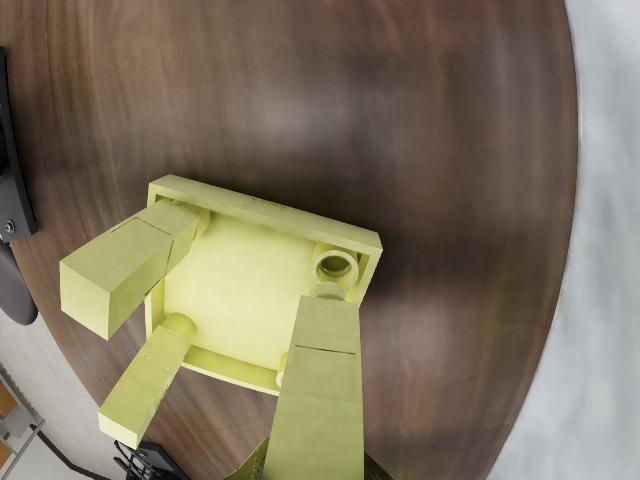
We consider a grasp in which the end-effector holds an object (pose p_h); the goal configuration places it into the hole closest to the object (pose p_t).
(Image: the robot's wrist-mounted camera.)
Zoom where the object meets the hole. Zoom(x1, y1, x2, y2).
zoom(220, 200, 420, 400)
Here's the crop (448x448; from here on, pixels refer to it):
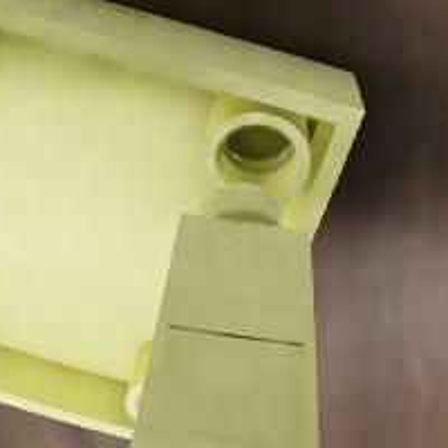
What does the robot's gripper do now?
Tilt the object's rear end 2 deg toward the camera, pivoting on its leading end. Move the object 3.3 mm right and 3.1 mm toward the camera. Then push it straight in.
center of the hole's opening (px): [256, 162]
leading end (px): [242, 212]
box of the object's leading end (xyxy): [203, 180, 280, 243]
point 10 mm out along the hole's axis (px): [255, 178]
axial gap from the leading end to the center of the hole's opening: 23.2 mm
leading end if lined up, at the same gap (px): [255, 203]
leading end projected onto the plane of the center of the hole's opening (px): [244, 170]
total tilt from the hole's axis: 2 deg
